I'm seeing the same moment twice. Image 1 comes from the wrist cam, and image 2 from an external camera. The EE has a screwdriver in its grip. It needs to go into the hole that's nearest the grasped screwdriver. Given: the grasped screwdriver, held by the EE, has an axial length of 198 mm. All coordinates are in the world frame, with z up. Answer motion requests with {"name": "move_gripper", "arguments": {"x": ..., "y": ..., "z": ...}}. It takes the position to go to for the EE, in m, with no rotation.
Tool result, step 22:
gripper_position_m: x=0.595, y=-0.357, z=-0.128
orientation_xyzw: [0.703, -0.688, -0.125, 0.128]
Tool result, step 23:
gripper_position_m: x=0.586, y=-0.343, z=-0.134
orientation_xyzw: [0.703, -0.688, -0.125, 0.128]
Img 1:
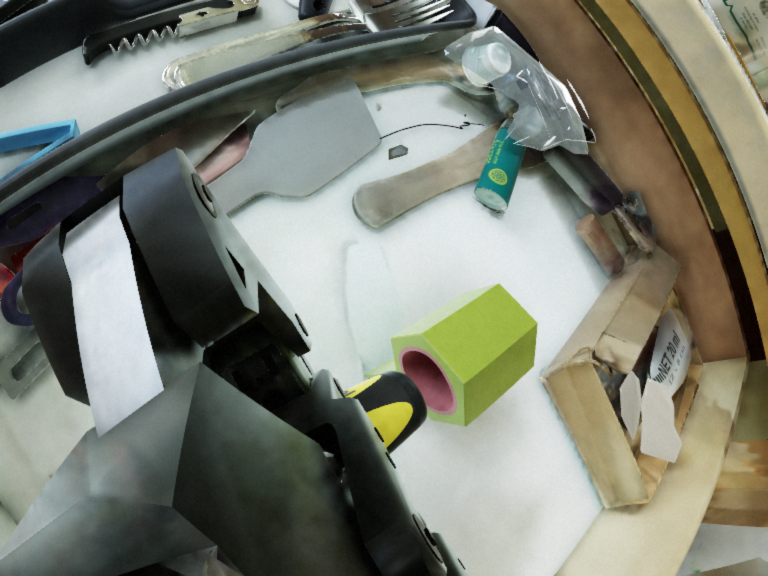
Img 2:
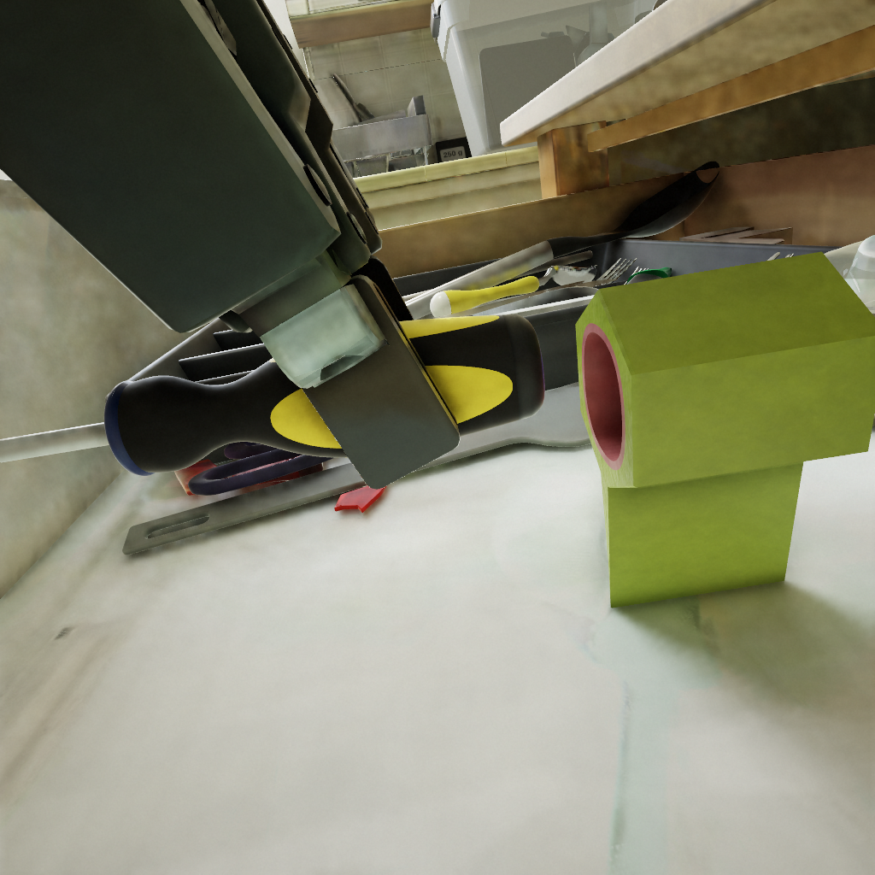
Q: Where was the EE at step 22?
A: x=0.595, y=-0.357, z=-0.128
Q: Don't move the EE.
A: {"name": "move_gripper", "arguments": {"x": 0.586, "y": -0.343, "z": -0.134}}
